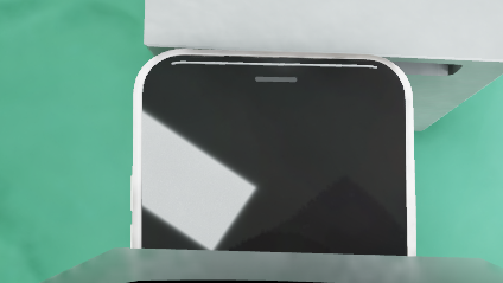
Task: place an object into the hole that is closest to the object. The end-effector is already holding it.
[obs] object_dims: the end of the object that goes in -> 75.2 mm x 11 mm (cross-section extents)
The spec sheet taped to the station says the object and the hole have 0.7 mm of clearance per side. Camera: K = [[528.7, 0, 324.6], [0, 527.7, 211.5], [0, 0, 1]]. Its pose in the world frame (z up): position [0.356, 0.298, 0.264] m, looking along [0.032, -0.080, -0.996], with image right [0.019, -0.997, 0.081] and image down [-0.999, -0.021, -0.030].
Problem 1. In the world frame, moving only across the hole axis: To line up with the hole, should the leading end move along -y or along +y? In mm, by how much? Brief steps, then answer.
Move right ≈ 15.9 mm, along [0.00, -1.00, 0.04]
Move to the far side ≈ 11.2 mm, along [0.00, -0.04, -1.00]
y: 15.9 × -1.0 + 11.2 × -0.04 = -16.3 mm
=> 16.3 mm -y
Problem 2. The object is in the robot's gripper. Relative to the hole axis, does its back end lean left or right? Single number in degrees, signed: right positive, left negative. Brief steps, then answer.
Leading end at (276, 55)
30 mm back along its center line: (276, 163)
If it were straight, that would be at (274, 163)
The difference has a component of 2.3 px right
At about 3.68 px/mm, that's 2.3 / 3.68 = 0.6 mm
Its back end leans asin(0.6 / 30) = 1° that way, so its leading end points left
=> 1
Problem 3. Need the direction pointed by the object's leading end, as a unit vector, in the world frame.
[1.00, 0.02, -0.01]
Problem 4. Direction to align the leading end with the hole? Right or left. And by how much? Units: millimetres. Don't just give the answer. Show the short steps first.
Leading end at (276, 55), hole at (332, 65)
Gap along the axis ≈ 1.2 mm
Pushed straight in, it lands at (276, 51)
Its miss has a component of 55.7 px left
Scale that way ≈ 3.5 px/mm
Offset = 55.7 / 3.5 = 15.9 mm
=> 15.9 mm right
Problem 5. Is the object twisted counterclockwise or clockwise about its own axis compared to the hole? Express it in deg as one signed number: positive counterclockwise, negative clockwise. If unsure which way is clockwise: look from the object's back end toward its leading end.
-1
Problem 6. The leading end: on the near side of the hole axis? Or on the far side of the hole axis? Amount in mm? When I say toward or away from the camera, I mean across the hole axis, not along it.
11.2 mm to the near side
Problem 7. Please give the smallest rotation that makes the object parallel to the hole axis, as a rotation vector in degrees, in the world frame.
[0, -1, -1]
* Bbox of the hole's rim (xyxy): [200, 53, 465, 76]
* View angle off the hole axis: 73 degrees
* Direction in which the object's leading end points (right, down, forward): [0.00, -1.00, 0.04]
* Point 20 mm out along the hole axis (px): (331, 132)
